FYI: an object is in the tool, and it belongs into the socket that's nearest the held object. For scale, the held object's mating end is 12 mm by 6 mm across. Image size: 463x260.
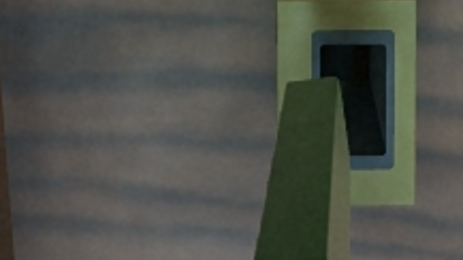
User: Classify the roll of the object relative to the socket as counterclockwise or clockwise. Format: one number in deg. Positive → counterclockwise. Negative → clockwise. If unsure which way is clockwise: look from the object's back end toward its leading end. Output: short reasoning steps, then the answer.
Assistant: Across its leading end, its midline runs from (293, 127) to (344, 121)
Matched to the socket, that would run from (292, 124) to (345, 124)
So it's rolled about 7° counterclockwise
So: 7

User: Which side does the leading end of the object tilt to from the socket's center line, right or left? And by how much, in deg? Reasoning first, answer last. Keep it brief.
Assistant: Leading end at (319, 124)
30 mm back along its center line: (311, 209)
If it were straight, that would be at (327, 216)
The difference has a component of 15.4 px left
At about 10.37 px/mm, that's 15.4 / 10.37 = 1.5 mm
Its back end leans asin(1.5 / 30) = 3° that way, so its leading end points right
So: right, 3°

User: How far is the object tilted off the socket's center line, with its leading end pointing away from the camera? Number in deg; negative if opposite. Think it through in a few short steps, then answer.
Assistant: If it were straight, the object would be seen about 17° from end-on
It's seen about 16° from end-on
Its back end leans 17 - 16 = 1° closer to the camera, so its leading end points farther from the camera
So: 1

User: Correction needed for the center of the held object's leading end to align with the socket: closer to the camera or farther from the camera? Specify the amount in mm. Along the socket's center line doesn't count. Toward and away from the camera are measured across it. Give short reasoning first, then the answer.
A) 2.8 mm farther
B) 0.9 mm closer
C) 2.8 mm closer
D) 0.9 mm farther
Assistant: Leading end at (319, 124), socket at (353, 100)
Gap along the axis ≈ 11.0 mm
Pushed straight in, it lands at (316, 97)
Its miss has a component of 7.4 px closer to the camera
Scale that way ≈ 7.96 px/mm
Offset = 7.4 / 7.96 = 0.9 mm
So: D

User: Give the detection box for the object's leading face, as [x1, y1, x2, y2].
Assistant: [287, 79, 350, 169]

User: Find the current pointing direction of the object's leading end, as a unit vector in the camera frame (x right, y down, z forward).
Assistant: [0.05, -0.14, 0.99]

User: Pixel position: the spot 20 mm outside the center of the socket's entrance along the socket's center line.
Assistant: (361, 151)
